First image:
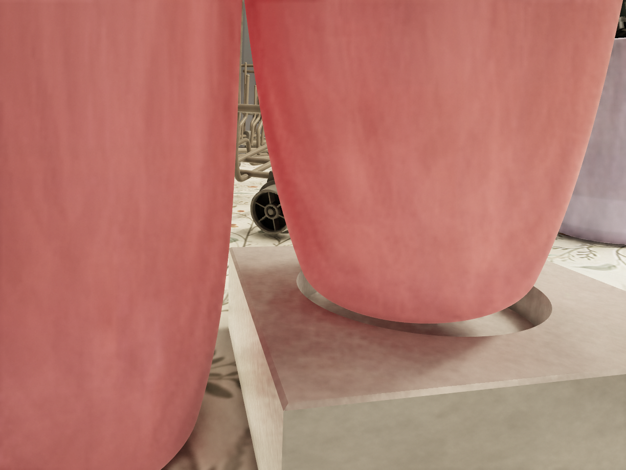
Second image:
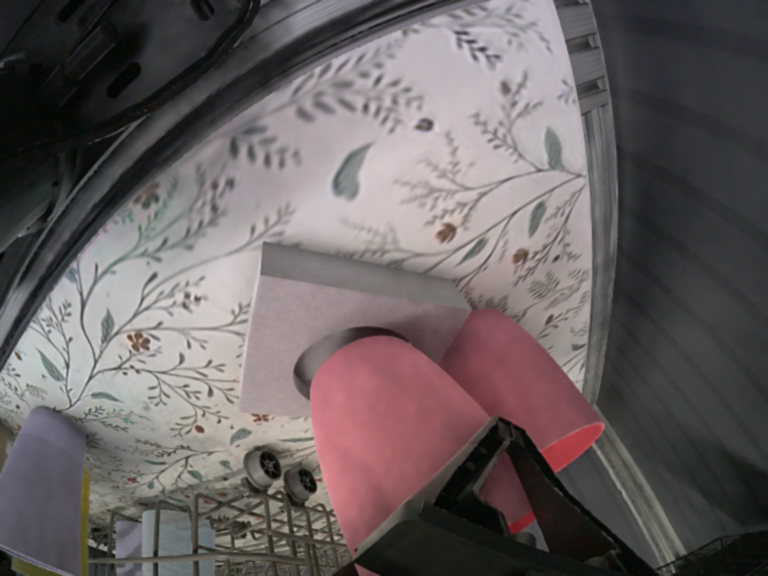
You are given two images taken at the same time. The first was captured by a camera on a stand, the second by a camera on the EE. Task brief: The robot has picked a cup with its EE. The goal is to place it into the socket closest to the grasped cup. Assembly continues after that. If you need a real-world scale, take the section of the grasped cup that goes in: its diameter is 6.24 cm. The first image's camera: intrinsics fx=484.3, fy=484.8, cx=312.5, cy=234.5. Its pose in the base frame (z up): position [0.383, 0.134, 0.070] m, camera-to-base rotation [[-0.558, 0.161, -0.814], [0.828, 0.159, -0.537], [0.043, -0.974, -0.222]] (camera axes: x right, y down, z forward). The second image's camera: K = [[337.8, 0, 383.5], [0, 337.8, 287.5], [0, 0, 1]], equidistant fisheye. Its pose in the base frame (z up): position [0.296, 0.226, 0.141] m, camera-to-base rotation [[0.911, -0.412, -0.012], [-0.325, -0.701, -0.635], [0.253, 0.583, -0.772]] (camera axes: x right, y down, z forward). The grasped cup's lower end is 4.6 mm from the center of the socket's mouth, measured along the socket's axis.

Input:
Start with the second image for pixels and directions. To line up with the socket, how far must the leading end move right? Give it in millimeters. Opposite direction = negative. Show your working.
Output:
Leading end at (363, 377), socket at (355, 372)
Gap along the axis ≈ 4.6 mm
Pushed straight in, it lands at (361, 370)
Its miss has a component of 6.3 px right
Scale that way ≈ 1.89 px/mm
Offset = 6.3 / 1.89 = 3.3 mm
=> -3.3
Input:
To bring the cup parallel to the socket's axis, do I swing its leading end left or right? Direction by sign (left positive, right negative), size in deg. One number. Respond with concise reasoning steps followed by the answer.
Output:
Leading end at (363, 377)
50 mm back along its center line: (406, 454)
If it were straight, that would be at (388, 463)
The difference has a component of 19.9 px right
At about 2.33 px/mm, that's 19.9 / 2.33 = 8.5 mm
Its back end leans asin(8.5 / 50) = 10° that way, so its leading end points left
=> -10
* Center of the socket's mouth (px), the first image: (417, 284)
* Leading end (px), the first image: (413, 270)
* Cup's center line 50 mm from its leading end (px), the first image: (419, 70)
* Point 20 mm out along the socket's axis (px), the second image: (363, 403)
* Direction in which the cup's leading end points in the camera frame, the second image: [-0.41, -0.50, 0.77]
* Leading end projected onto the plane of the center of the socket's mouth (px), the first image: (412, 287)
